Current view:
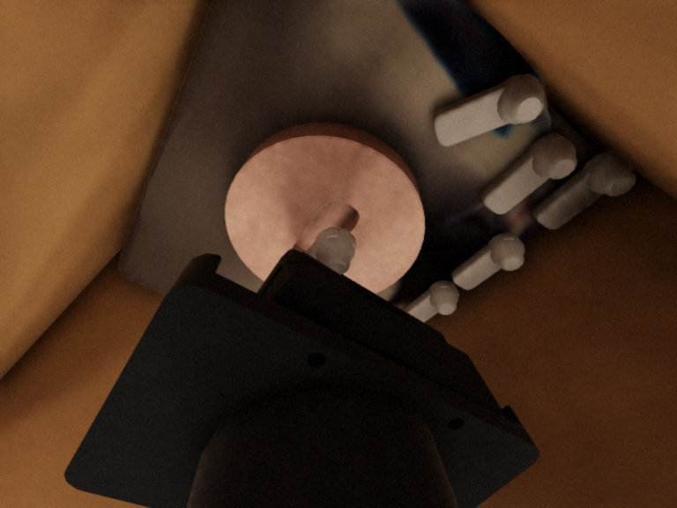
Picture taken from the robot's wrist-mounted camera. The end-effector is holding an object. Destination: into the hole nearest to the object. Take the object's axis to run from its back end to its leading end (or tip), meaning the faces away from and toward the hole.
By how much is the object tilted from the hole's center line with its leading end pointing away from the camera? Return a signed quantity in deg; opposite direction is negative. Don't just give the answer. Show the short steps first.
Leading end at (319, 256)
10 mm back along its center line: (319, 271)
If it were straight, that would be at (317, 269)
The difference has a component of 1.6 px away from the camera
At about 1.51 px/mm, that's 1.6 / 1.51 = 1.1 mm
Its back end leans asin(1.1 / 10) = 6° that way, so its leading end points toward the camera
Answer: -6

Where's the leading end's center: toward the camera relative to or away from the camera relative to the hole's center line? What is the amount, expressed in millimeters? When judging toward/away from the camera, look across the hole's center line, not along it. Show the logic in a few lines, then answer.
Leading end at (319, 256), hole at (323, 234)
Gap along the axis ≈ 19.2 mm
Pushed straight in, it lands at (323, 234)
Its miss has a component of 0.1 px away from the camera
Scale that way ≈ 1.45 px/mm
Offset = 0.1 / 1.45 = 0.1 mm
Answer: Away, 0.1 mm

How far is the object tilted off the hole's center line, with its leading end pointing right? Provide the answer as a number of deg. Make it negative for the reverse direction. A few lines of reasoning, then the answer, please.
Leading end at (319, 256)
10 mm back along its center line: (319, 271)
If it were straight, that would be at (317, 269)
The difference has a component of 2.4 px right
At about 2.04 px/mm, that's 2.4 / 2.04 = 1.2 mm
Its back end leans asin(1.2 / 10) = 7° that way, so its leading end points left
Answer: -7

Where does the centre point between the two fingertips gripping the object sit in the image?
(311, 270)

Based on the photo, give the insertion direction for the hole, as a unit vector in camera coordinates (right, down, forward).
[0.07, -0.63, 0.78]

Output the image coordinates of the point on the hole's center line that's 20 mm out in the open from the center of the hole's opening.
(319, 257)

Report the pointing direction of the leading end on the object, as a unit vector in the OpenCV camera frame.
[-0.03, -0.72, 0.69]

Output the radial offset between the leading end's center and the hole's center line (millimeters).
0.2 mm
